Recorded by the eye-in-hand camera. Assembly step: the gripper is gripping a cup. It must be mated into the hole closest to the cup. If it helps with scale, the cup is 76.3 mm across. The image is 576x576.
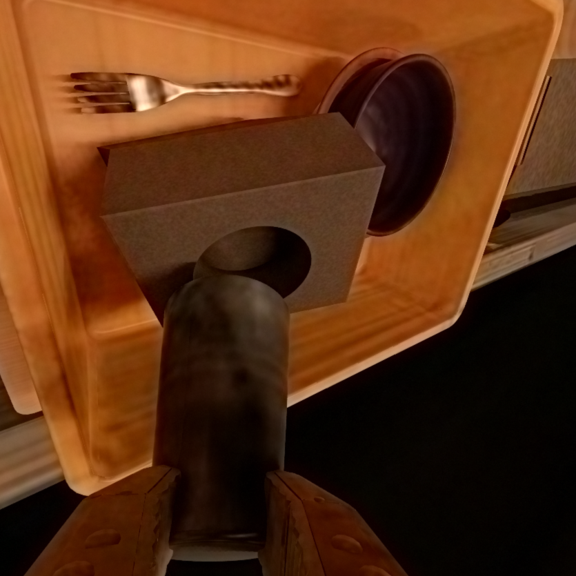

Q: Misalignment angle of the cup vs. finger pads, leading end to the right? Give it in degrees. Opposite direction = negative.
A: -1
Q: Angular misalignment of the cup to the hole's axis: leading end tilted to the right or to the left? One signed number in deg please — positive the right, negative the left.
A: 10
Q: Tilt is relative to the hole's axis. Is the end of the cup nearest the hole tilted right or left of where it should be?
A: right
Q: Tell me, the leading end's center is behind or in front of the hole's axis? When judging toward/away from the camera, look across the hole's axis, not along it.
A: behind
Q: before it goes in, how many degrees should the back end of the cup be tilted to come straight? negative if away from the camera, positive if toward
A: -9°
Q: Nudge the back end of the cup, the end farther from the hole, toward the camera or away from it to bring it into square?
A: Away from it
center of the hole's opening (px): (253, 274)
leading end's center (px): (228, 321)
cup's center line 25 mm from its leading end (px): (226, 356)
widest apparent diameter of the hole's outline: 121 px
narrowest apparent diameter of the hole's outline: 80 px
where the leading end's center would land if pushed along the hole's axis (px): (222, 289)
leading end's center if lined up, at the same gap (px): (262, 306)
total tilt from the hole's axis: 13 deg
